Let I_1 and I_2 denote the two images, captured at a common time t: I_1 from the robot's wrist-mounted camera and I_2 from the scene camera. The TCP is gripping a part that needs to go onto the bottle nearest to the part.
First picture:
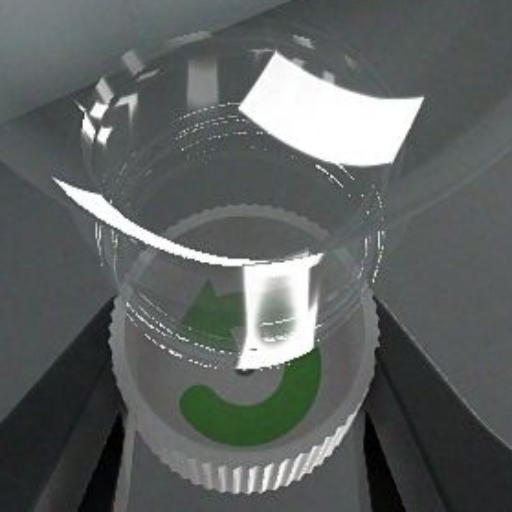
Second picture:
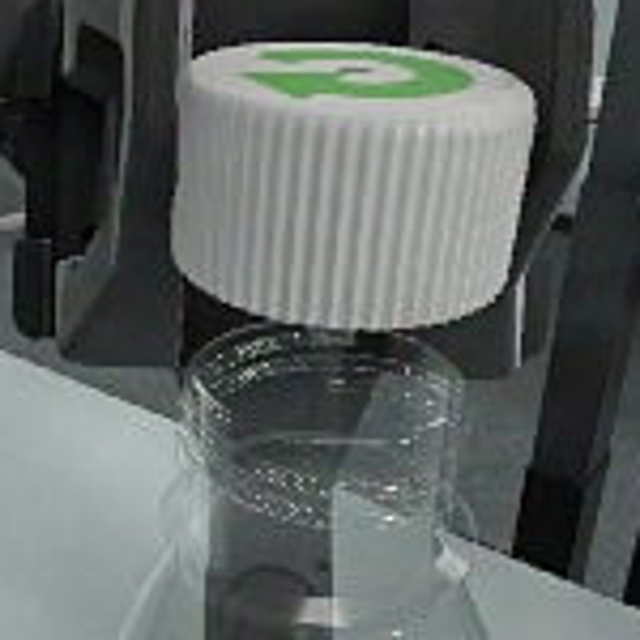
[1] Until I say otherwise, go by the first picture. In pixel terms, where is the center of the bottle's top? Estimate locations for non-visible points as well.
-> x=241, y=248
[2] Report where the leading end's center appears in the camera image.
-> x=245, y=323
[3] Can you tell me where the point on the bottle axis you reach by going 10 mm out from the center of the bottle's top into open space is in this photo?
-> x=240, y=292
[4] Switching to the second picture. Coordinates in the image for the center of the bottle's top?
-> x=326, y=371
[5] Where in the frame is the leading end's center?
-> x=337, y=250
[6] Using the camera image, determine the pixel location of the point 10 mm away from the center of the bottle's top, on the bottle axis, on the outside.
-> x=332, y=274
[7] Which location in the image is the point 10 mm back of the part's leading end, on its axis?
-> x=347, y=149
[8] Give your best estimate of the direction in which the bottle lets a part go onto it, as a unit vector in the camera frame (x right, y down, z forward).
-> [-0.03, 0.93, 0.36]
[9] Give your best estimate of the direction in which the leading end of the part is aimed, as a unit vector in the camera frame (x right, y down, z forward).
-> [-0.04, 0.89, 0.45]
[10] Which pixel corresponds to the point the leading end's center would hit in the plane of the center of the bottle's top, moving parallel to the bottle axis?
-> x=330, y=357
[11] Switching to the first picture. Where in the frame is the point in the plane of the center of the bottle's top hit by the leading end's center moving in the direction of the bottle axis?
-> x=247, y=274
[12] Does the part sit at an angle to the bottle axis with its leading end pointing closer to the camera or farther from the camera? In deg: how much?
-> 5.6 degrees closer
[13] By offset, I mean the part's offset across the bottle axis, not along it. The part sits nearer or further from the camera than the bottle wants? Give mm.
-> Nearer, 3 mm.
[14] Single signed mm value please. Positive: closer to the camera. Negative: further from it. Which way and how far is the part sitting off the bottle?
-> 3
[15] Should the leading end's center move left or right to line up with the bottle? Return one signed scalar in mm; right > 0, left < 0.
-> -1
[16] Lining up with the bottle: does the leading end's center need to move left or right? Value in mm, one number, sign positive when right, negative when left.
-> -1
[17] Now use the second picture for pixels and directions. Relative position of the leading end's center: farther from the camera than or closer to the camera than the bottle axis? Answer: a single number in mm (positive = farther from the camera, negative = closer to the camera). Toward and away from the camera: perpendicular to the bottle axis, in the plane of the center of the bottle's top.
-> 3
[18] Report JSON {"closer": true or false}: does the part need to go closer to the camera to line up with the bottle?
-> {"closer": true}
